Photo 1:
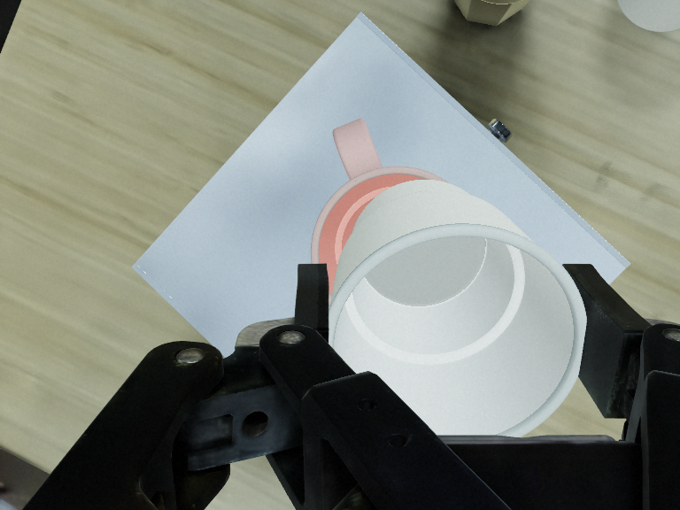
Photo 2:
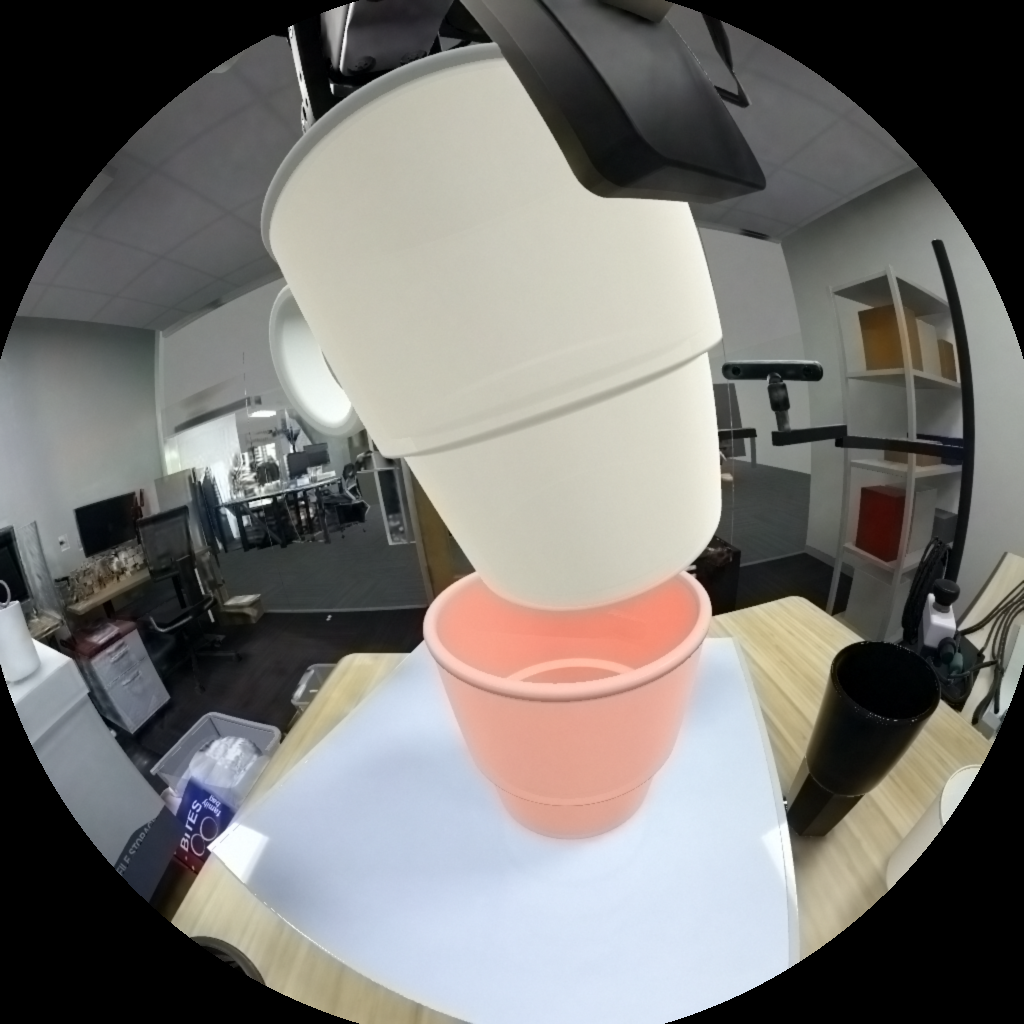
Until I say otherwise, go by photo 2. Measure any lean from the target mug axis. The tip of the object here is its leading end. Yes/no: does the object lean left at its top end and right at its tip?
yes

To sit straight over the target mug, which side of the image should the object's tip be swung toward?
Left

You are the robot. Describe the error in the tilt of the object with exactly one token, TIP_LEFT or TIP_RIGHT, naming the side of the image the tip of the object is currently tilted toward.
TIP_RIGHT

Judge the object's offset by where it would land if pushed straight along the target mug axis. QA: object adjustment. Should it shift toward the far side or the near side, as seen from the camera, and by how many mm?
Far side, 5 mm

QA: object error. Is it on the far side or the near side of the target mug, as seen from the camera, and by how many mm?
Near side, 5 mm

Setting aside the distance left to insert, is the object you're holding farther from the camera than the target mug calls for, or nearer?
Nearer

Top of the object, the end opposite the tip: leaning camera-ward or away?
Camera-ward

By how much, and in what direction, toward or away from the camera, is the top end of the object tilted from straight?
15.4° toward the camera

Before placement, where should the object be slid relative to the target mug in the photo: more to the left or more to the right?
It should be slid more to the left.
